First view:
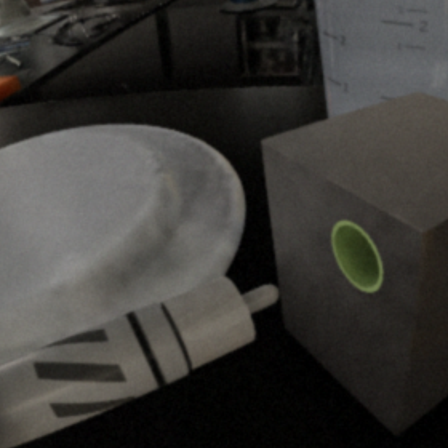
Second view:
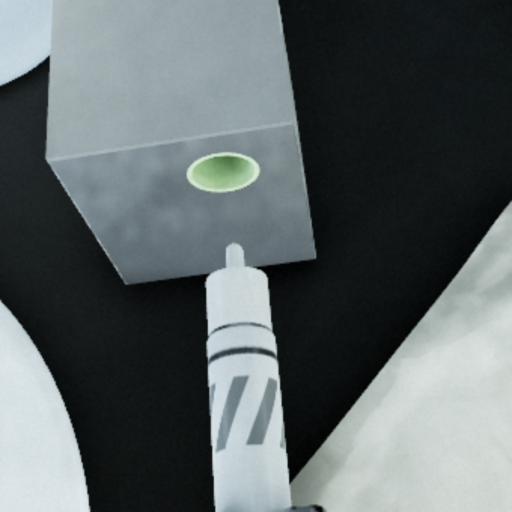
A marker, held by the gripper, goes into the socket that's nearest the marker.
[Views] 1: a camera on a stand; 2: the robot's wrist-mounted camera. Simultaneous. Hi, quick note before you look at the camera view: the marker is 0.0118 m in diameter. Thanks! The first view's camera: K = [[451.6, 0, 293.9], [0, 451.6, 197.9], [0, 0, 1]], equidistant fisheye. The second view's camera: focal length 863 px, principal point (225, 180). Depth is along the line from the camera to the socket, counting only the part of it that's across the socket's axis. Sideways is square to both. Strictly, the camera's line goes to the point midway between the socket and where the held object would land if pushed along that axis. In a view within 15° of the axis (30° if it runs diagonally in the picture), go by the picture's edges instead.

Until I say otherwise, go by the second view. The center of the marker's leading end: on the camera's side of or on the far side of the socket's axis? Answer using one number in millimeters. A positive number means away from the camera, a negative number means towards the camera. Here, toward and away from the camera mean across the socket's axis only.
-2.8

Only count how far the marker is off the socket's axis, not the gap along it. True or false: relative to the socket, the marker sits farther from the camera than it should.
False

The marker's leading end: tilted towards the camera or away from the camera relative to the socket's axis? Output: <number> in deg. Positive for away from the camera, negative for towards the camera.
+1

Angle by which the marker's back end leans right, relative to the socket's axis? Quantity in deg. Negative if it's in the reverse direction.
-1

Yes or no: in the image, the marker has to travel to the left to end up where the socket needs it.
Yes

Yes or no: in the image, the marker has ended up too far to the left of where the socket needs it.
No
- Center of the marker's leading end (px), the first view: (277, 290)
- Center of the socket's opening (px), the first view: (355, 257)
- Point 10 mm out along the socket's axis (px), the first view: (311, 280)
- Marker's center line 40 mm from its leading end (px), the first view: (39, 392)
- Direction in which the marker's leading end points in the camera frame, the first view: [0.83, -0.32, 0.45]
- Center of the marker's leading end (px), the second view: (234, 244)
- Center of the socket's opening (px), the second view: (223, 173)
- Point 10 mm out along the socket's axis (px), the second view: (226, 217)
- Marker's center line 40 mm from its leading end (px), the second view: (250, 466)
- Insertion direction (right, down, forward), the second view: [-0.07, -0.85, 0.52]
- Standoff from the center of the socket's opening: 17.4 mm
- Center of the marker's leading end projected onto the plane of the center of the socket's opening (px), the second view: (227, 165)
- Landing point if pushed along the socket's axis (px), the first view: (360, 248)
